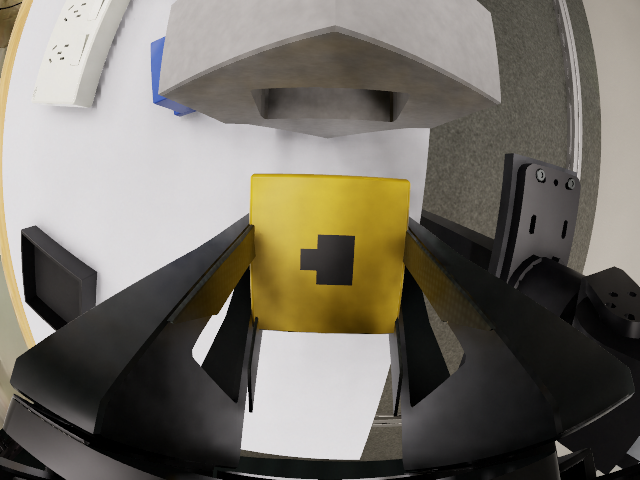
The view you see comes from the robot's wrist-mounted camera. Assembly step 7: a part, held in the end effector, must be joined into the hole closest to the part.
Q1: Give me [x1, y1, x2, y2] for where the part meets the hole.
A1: [180, 0, 550, 370]
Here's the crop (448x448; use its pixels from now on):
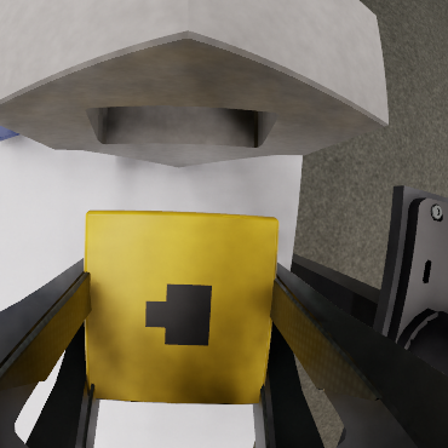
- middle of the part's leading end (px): (181, 216)
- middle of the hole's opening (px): (181, 129)
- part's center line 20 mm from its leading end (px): (178, 286)
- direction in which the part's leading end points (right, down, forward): [0.03, -0.99, -0.16]
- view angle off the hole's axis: 76°
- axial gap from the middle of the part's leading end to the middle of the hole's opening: 25.7 mm
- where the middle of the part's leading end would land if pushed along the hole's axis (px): (182, 127)
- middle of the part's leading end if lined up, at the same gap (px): (179, 216)
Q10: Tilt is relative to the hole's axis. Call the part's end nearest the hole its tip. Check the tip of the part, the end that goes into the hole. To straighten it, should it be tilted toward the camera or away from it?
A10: Toward the camera
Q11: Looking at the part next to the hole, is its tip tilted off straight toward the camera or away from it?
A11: Its tip is tilted off away from the camera.
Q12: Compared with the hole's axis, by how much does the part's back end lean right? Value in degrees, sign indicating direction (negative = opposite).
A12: -1
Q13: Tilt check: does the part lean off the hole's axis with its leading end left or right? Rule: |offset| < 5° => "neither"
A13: neither
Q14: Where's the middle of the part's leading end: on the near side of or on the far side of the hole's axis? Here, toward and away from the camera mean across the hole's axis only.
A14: near side
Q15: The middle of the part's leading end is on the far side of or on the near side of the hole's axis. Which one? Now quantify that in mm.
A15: 2.3 mm to the near side
